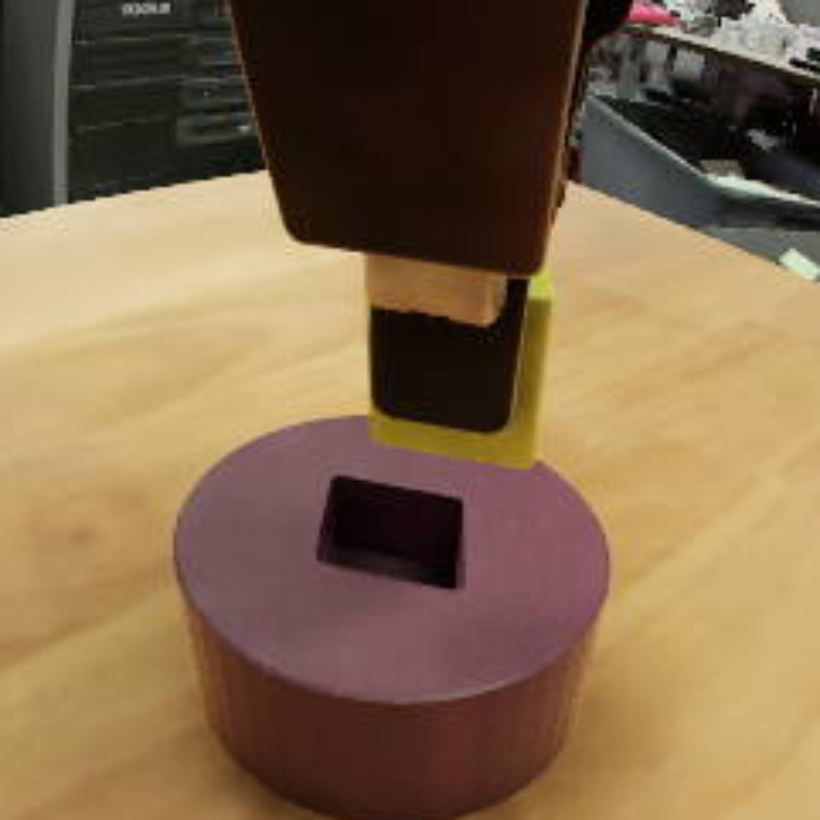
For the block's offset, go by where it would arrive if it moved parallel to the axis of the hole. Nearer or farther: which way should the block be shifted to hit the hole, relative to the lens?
Farther

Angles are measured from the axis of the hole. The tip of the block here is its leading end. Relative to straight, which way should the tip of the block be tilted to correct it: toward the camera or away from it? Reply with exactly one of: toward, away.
toward

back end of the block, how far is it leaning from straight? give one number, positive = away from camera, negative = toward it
-10.1°

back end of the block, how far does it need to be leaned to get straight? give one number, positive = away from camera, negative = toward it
+10.1°

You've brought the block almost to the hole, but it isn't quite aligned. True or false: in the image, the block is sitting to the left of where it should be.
False

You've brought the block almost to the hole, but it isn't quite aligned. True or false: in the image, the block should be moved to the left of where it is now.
True

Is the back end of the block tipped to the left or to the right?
left
